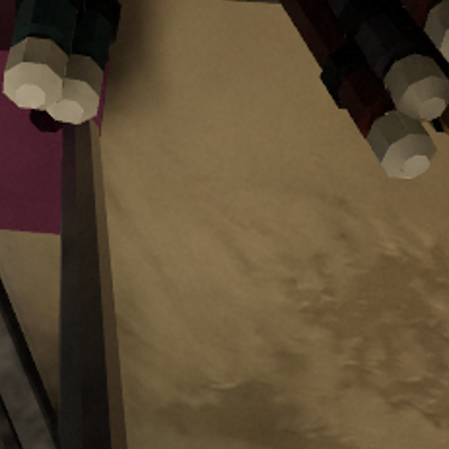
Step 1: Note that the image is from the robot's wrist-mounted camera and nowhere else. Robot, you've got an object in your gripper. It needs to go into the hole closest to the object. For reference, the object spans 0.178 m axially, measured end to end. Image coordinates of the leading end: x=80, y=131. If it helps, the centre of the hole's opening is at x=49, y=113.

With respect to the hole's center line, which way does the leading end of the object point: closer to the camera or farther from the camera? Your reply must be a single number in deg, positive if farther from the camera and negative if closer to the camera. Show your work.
Leading end at x=80, y=131
50 mm back along its center line: x=83, y=220
If it were straight, that would be at x=86, y=251
The difference has a component of 30.1 px closer to the camera
At about 6.1 px/mm, that's 30.1 / 6.1 = 4.9 mm
Its back end leans asin(4.9 / 50) = 6° that way, so its leading end points farther from the camera
Final answer: 6
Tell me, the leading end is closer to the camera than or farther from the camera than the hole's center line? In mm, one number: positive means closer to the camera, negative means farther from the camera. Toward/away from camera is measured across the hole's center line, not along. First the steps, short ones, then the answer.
Leading end at x=80, y=131, hole at x=49, y=113
Gap along the axis ≈ 17.0 mm
Pushed straight in, it lands at x=78, y=100
Its miss has a component of 12.1 px closer to the camera
Scale that way ≈ 4.74 px/mm
Offset = 12.1 / 4.74 = 2.6 mm
Final answer: 2.6
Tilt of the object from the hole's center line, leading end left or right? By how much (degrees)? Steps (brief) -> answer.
Leading end at x=80, y=131
50 mm back along its center line: x=83, y=220
If it were straight, that would be at x=86, y=251
The difference has a component of 2.4 px left
At about 6.66 px/mm, that's 2.4 / 6.66 = 0.4 mm
Its back end leans asin(0.4 / 50) = 0° that way
Final answer: 0°
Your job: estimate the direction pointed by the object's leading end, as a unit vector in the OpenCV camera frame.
[-0.03, -0.17, 0.98]
